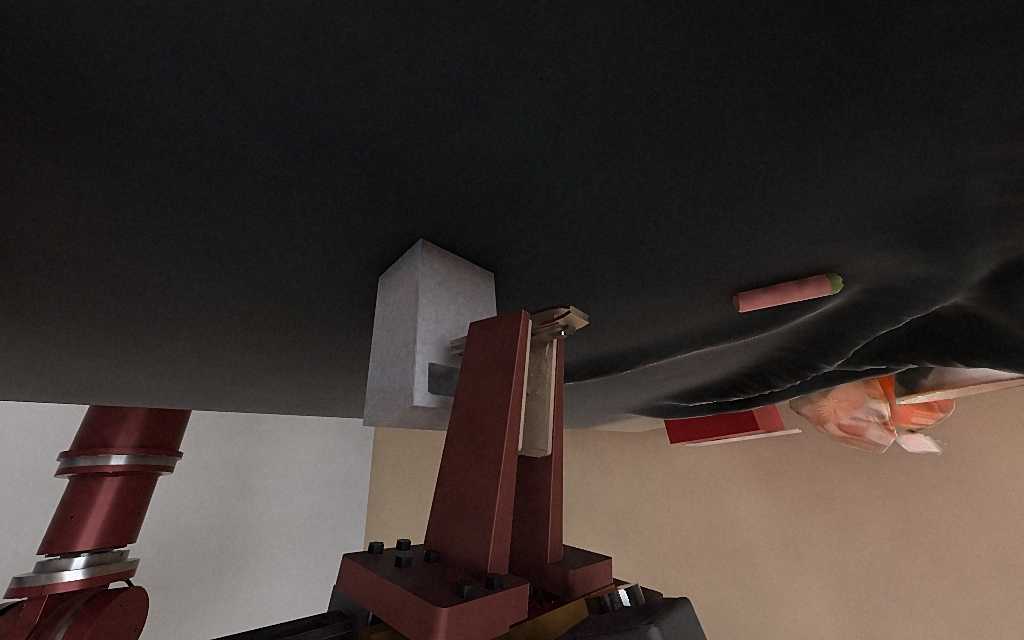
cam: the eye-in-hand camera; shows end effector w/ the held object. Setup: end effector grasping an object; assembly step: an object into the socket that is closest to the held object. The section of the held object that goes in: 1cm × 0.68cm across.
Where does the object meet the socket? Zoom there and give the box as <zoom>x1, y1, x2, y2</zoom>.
<zoom>380, 260, 540, 420</zoom>
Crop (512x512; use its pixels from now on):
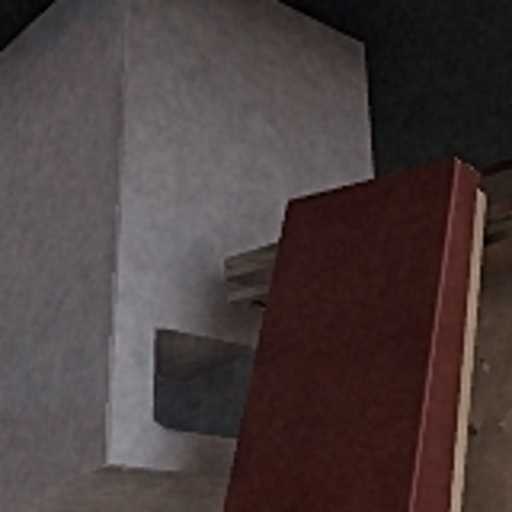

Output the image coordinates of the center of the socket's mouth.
(208, 385)

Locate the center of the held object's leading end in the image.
(251, 288)

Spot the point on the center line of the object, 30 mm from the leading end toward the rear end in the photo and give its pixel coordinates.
(440, 239)

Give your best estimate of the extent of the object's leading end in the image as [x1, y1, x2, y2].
[220, 257, 279, 318]

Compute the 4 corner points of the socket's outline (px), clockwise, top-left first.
(155, 326), (258, 348), (260, 442), (152, 427)

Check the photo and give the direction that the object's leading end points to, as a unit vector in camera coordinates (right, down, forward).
[-0.77, 0.23, 0.59]

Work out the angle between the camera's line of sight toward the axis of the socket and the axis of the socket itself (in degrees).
39°

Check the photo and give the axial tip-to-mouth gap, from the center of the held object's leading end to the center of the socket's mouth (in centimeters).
0.45 cm

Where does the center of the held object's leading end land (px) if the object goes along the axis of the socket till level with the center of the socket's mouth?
(229, 299)

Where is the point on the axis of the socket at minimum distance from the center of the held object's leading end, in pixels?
(231, 375)

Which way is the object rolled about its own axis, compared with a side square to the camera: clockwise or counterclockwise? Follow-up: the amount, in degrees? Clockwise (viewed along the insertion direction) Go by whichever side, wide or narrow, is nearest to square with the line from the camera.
clockwise, 22°

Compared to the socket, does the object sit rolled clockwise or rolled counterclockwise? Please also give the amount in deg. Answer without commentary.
counterclockwise, 2°

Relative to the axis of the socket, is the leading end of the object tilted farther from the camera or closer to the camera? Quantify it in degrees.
closer, 1°

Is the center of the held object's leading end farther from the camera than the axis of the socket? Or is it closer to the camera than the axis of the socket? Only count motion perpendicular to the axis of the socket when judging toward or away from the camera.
farther

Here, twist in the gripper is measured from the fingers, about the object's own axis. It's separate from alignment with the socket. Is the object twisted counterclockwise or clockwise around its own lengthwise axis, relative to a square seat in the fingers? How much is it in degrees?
counterclockwise, 6°

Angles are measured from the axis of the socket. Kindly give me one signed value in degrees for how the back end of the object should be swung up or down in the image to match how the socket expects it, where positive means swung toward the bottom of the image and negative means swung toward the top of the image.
-9°

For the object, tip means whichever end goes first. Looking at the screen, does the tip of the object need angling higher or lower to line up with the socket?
Lower
